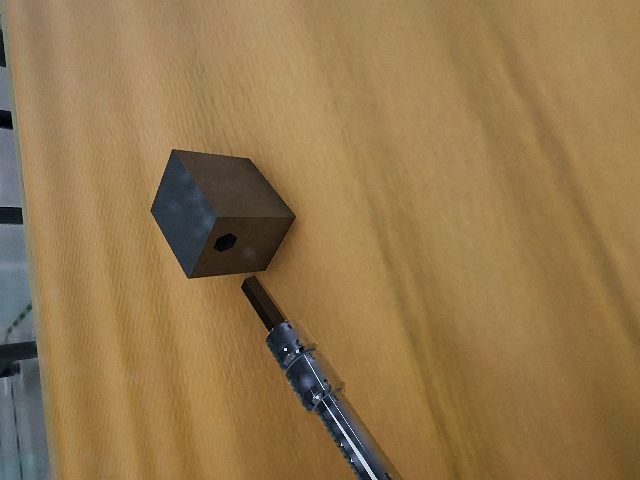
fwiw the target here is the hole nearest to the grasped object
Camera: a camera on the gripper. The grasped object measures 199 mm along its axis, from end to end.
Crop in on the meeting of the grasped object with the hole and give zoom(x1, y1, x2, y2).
zoom(140, 190, 340, 390)
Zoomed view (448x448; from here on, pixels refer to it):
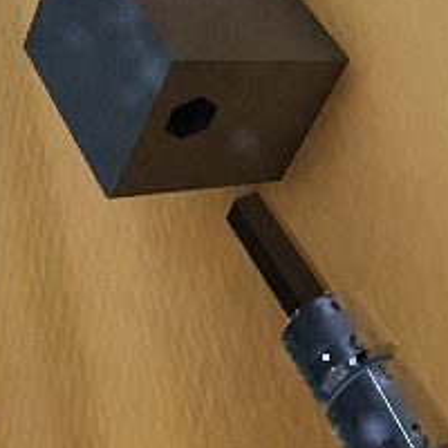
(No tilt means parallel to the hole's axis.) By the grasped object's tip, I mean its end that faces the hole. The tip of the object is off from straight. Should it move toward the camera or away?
toward
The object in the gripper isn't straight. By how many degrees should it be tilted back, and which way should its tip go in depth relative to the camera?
4°, tip toward the camera
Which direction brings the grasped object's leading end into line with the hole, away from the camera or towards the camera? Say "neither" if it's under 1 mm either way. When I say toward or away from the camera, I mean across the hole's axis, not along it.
Away
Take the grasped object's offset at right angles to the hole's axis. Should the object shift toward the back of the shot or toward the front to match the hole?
Toward the back
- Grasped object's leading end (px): [245, 204]
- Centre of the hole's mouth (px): [191, 118]
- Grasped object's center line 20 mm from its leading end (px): [312, 305]
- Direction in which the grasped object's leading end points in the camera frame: [-0.54, -0.63, 0.56]
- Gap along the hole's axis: 20.0 mm
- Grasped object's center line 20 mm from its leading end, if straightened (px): [314, 310]
